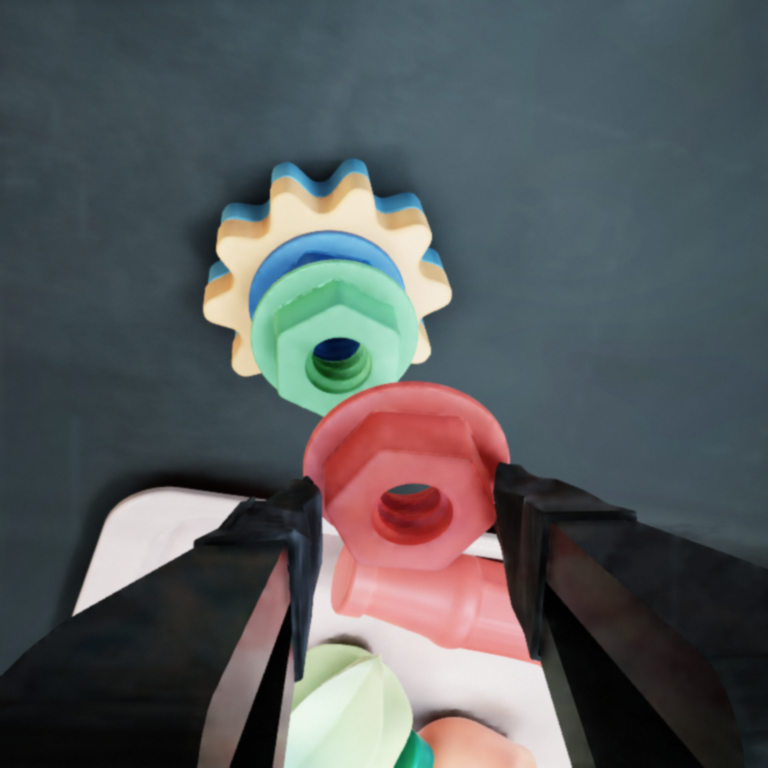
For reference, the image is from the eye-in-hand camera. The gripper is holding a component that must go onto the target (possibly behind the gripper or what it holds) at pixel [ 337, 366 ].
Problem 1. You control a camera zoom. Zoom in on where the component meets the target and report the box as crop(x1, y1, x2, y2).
crop(160, 240, 560, 640)
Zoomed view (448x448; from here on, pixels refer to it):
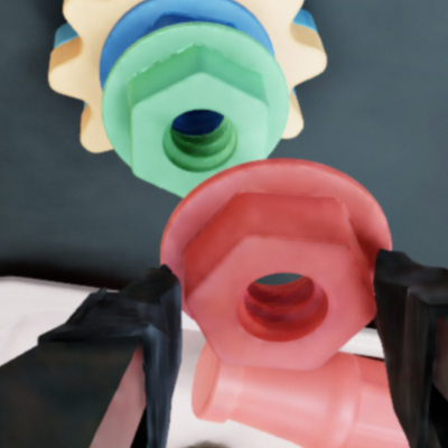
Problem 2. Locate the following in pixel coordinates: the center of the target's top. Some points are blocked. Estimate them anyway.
(199, 141)
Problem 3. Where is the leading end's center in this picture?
(275, 251)
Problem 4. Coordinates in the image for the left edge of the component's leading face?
(161, 265)
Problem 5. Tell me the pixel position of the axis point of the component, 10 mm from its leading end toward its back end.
(280, 295)
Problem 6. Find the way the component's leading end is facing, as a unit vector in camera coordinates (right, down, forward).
[-0.05, -0.56, 0.83]
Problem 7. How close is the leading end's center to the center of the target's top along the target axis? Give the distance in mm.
30.9 mm
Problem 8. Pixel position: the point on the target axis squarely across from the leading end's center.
(211, 252)
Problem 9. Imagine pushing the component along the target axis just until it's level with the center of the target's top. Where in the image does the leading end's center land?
(254, 141)
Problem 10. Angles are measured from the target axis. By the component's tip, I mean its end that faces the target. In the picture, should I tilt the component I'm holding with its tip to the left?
Yes
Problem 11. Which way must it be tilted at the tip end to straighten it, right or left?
left
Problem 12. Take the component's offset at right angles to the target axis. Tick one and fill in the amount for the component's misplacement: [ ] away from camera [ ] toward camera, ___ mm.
Away from camera, 1.6 mm
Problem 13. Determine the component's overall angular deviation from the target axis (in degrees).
3
